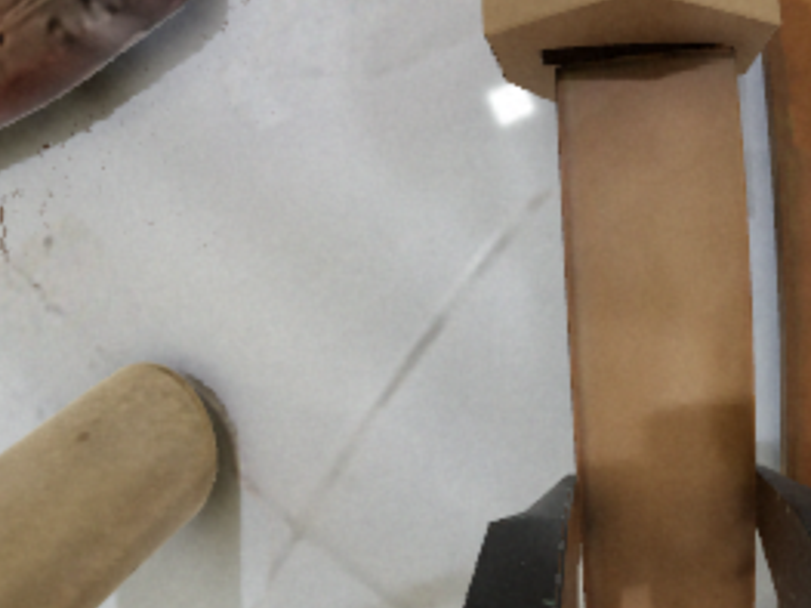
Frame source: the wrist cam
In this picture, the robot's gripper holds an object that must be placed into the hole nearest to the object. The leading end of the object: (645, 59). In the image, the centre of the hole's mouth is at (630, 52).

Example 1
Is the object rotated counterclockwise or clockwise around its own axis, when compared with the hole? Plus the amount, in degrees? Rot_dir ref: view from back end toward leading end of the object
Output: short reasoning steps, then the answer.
Across its leading end, its midline runs from (559, 68) to (734, 54)
Matched to the hole, that would run from (557, 63) to (732, 59)
So it's rolled about 9° counterclockwise
Final answer: counterclockwise, 9°

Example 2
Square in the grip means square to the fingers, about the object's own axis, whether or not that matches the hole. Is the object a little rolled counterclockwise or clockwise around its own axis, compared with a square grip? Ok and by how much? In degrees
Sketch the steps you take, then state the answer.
Across its leading end, its midline runs from (559, 68) to (734, 54)
Square in the fingers, that would run from (557, 63) to (732, 59)
So it's rolled about 9° counterclockwise
Final answer: counterclockwise, 9°

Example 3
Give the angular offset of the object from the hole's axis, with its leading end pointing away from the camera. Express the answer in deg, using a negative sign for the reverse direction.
+3

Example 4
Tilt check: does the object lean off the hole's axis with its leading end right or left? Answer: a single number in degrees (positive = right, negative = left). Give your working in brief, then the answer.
Leading end at (645, 59)
50 mm back along its center line: (661, 311)
If it were straight, that would be at (662, 311)
The difference has a component of 1.3 px left
At about 5.32 px/mm, that's 1.3 / 5.32 = 0.2 mm
Its back end leans asin(0.2 / 50) = 0° that way
Final answer: 0

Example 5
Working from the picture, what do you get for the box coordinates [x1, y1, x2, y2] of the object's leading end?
[554, 45, 734, 75]

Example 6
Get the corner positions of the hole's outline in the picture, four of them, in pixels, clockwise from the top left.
(536, 49), (725, 42), (716, 58), (541, 66)

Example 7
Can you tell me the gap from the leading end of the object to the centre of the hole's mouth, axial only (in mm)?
1.7 mm

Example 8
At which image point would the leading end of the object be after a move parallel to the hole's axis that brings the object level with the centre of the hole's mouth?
(645, 51)
